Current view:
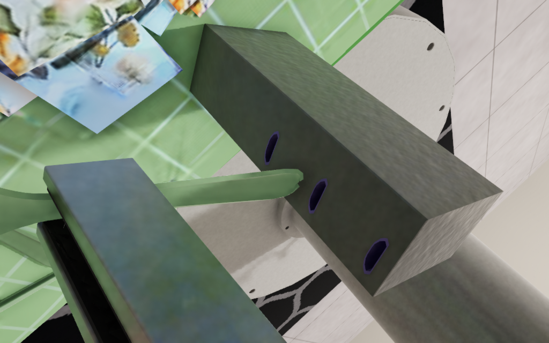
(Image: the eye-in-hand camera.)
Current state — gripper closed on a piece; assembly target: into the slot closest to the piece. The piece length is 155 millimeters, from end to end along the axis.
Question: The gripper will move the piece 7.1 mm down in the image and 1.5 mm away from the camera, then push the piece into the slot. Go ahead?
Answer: Not yet. Swing the piece's tail end 4 degrees down in the image and 3 degrees away from the camera, pivoting on its leading end. Then make that move, and guide it straight in.
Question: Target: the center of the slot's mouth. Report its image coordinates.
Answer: (316, 195)
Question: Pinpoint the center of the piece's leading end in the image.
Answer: (299, 181)
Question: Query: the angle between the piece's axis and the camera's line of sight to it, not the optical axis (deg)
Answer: 45 degrees
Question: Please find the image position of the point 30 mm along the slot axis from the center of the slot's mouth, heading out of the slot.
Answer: (260, 208)
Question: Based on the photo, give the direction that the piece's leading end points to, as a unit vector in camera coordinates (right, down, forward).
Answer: [0.75, -0.06, 0.66]
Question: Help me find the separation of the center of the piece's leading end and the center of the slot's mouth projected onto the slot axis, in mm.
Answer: 9.0 mm
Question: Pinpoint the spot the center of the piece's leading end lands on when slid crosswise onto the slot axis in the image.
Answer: (301, 198)
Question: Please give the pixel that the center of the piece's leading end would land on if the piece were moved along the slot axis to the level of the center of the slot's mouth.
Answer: (315, 178)
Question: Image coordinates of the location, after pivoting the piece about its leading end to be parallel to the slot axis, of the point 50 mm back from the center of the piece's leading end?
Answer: (188, 203)
